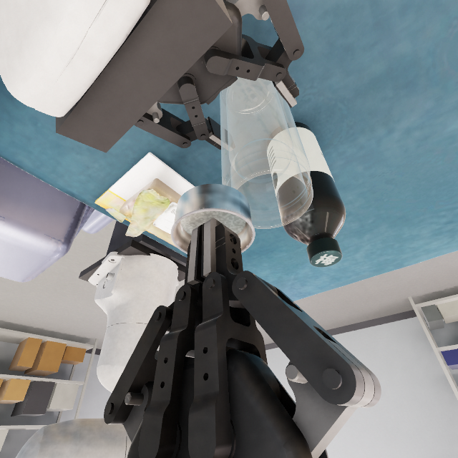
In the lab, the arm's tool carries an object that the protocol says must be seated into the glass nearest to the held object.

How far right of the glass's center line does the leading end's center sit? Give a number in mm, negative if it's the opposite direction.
-39
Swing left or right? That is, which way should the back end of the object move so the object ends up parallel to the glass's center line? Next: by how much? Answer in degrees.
0°
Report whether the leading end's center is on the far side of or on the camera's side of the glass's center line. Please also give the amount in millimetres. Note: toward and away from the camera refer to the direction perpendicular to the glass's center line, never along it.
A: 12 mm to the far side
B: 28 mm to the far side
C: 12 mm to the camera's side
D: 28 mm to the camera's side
C
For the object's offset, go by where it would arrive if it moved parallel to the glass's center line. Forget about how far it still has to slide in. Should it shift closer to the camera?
No
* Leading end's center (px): (213, 210)
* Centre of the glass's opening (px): (269, 203)
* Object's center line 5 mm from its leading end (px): (213, 216)
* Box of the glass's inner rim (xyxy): [231, 173, 308, 226]
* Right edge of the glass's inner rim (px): (308, 199)
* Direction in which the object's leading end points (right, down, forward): [-0.03, -0.79, 0.61]
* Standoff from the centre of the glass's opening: 13 mm
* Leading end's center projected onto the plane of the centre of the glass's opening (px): (213, 196)
